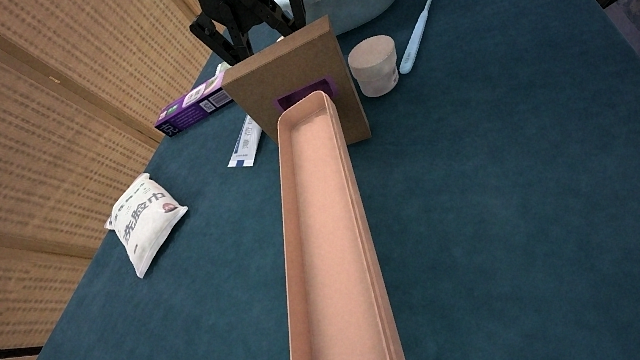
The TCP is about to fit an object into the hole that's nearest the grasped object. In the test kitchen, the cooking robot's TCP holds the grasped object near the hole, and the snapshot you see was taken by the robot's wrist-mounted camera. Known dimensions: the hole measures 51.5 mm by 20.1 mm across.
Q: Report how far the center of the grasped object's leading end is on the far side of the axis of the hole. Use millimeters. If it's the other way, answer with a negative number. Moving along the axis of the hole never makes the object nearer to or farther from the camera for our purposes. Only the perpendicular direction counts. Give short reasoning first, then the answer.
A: Leading end at (304, 107), hole at (305, 97)
Gap along the axis ≈ 18.8 mm
Pushed straight in, it lands at (304, 93)
Its miss has a component of 4.1 px towards the camera
Scale that way ≈ 0.91 px/mm
Offset = 4.1 / 0.91 = 4.5 mm
Answer: -4.5

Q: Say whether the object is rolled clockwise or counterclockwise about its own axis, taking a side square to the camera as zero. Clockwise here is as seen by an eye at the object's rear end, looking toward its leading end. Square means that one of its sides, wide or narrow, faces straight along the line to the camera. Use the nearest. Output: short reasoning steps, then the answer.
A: Across its leading end, its midline runs from (288, 118) to (322, 96)
Square to the camera, that would run from (283, 111) to (326, 104)
So it's rolled about 29° counterclockwise
Answer: Counterclockwise

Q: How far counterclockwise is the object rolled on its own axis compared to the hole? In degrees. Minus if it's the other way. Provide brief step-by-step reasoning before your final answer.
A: Across its leading end, its midline runs from (288, 118) to (322, 96)
Matched to the hole, that would run from (286, 116) to (324, 98)
So it's rolled about 8° counterclockwise
Answer: 8

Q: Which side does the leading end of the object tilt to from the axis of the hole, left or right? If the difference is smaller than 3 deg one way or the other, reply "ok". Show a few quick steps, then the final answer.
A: Leading end at (304, 107)
50 mm back along its center line: (311, 151)
If it were straight, that would be at (305, 152)
The difference has a component of 6.1 px right
At about 1.33 px/mm, that's 6.1 / 1.33 = 4.6 mm
Its rear end leans asin(4.6 / 50) = 5° that way, so its leading end points left
Answer: Left

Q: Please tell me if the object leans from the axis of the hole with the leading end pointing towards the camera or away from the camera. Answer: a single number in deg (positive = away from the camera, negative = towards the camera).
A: 2

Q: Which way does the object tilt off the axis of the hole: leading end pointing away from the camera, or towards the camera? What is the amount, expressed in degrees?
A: 2 deg away
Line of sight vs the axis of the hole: 38 deg
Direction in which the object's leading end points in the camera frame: [-0.14, -0.83, 0.54]
